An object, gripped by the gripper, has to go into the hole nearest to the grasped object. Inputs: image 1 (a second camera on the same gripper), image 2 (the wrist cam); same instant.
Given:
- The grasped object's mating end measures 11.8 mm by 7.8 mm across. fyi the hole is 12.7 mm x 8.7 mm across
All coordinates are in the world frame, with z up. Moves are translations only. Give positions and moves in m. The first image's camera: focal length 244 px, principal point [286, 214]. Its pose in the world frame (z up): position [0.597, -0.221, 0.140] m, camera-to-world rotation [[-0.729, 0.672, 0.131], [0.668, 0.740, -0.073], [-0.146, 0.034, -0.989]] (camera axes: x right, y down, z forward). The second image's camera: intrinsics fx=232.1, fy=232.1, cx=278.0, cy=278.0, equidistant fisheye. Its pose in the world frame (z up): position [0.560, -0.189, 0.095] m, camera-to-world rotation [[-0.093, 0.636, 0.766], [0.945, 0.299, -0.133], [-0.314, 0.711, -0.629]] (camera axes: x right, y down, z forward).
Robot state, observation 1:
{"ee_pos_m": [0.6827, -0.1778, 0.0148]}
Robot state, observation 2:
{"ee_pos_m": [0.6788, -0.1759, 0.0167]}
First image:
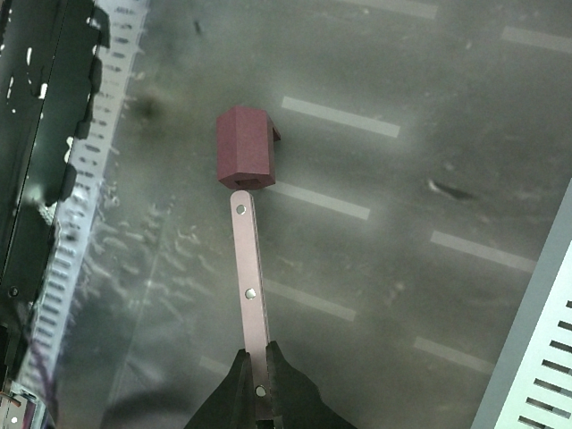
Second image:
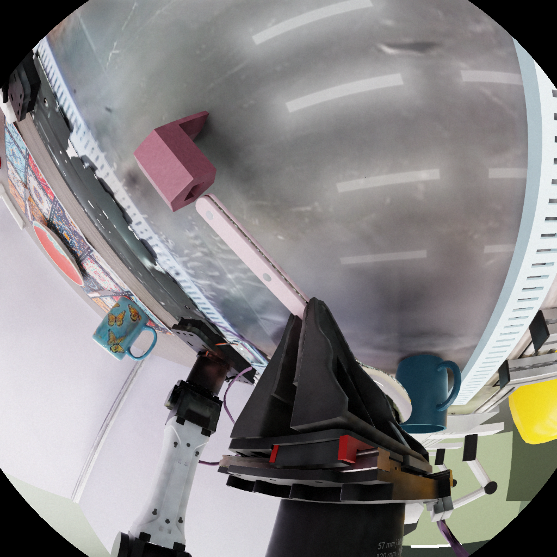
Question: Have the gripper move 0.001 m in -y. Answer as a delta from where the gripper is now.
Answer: [0.0000, -0.0010, 0.0000]
